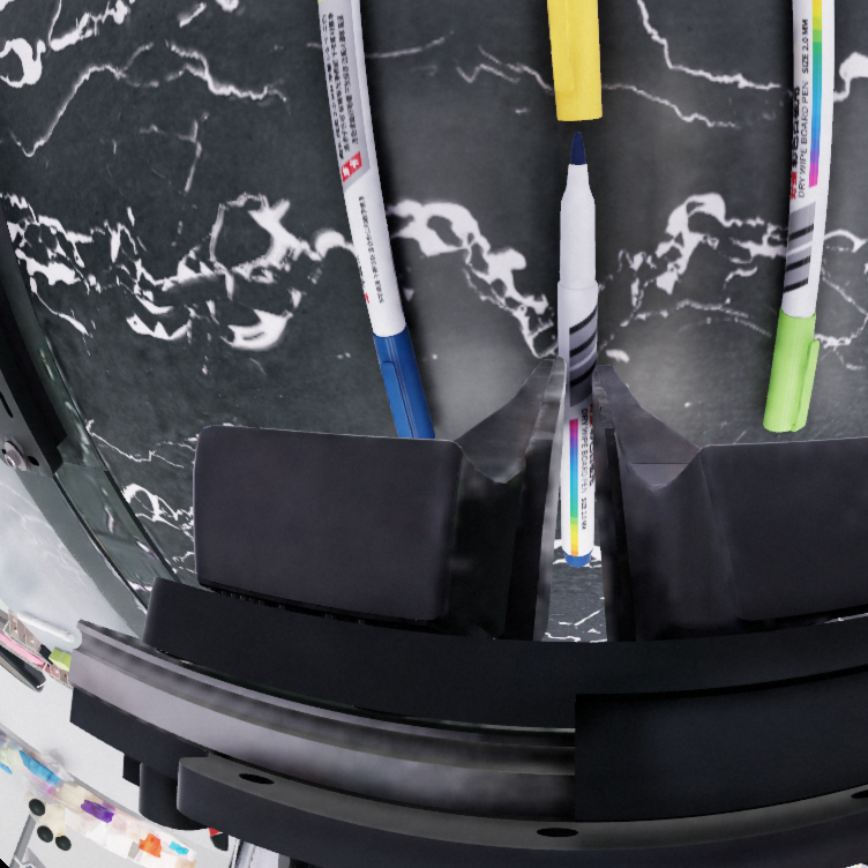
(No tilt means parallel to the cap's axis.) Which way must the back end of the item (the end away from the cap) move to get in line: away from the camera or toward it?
Away from the camera

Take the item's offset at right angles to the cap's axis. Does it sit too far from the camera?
No.

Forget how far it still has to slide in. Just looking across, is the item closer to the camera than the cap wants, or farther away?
closer

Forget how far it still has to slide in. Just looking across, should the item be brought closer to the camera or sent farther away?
farther away

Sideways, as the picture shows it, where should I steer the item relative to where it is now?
Further right

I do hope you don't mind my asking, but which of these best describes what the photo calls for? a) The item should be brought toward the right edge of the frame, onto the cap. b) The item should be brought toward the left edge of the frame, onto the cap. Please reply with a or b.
a

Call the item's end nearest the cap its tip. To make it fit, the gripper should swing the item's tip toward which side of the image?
Left

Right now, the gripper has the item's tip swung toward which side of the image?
Right

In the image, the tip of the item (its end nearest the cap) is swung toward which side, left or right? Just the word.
right
